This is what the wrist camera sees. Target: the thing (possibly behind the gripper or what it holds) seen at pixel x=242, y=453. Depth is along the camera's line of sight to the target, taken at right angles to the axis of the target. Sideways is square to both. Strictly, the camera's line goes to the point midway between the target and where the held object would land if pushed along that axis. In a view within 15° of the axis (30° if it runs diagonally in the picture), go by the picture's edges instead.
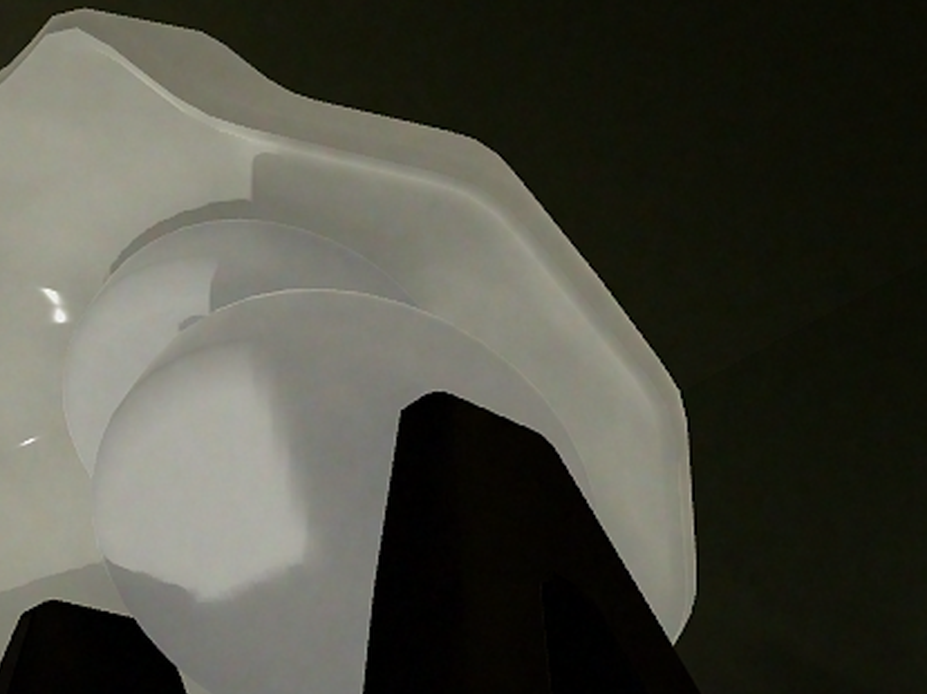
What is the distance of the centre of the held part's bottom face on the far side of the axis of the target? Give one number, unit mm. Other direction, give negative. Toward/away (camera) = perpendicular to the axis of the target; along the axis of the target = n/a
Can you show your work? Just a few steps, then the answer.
Leading end at (363, 490), target at (242, 453)
Gap along the axis ≈ 18.1 mm
Pushed straight on, it lands at (414, 378)
Its miss has a component of 145.3 px closer to the camera
Scale that way ≈ 7.5 px/mm
Offset = 145.3 / 7.5 = 19.4 mm
Answer: -19.4
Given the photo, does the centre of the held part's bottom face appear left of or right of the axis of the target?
Right
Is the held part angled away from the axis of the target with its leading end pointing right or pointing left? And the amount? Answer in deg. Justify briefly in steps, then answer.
Leading end at (363, 490)
10 mm back along its center line: (329, 559)
If it were straight, that would be at (330, 561)
The difference has a component of 2.6 px left
At about 11.71 px/mm, that's 2.6 / 11.71 = 0.2 mm
Its tail end leans asin(0.2 / 10) = 1° that way, so its leading end points right
Answer: Right, 1 deg
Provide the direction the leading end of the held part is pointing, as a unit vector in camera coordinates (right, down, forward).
[0.29, -0.60, 0.74]
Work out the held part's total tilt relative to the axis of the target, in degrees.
2 deg
